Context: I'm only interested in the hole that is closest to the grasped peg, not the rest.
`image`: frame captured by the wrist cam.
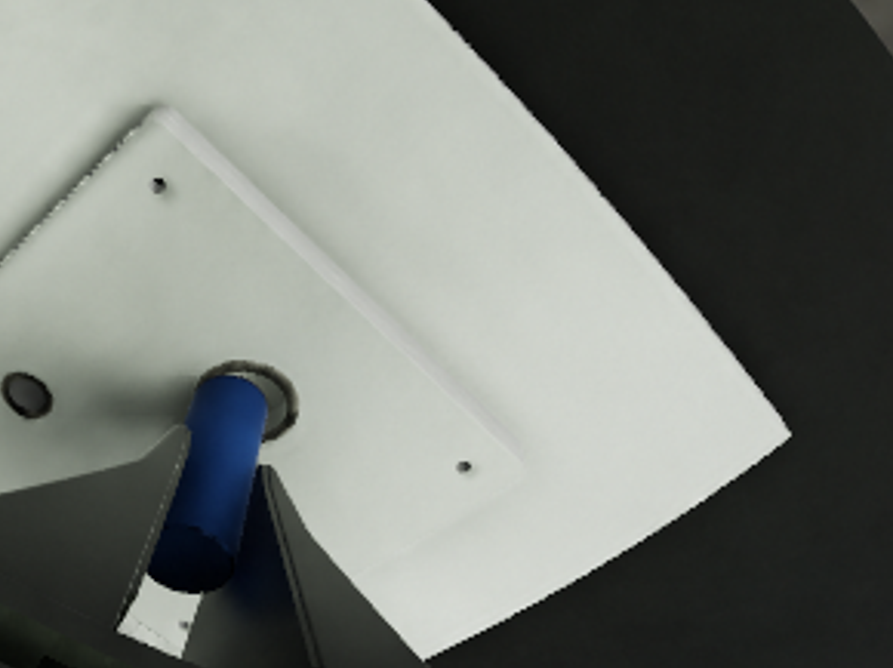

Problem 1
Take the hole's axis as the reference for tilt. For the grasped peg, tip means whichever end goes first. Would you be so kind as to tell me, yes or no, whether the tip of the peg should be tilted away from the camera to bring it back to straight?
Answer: No

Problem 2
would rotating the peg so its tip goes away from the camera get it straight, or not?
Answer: no

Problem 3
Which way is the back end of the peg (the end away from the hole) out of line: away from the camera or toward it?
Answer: Toward it

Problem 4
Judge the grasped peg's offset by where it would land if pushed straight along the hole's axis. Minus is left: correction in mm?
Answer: 3.2 mm

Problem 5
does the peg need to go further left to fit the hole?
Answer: no
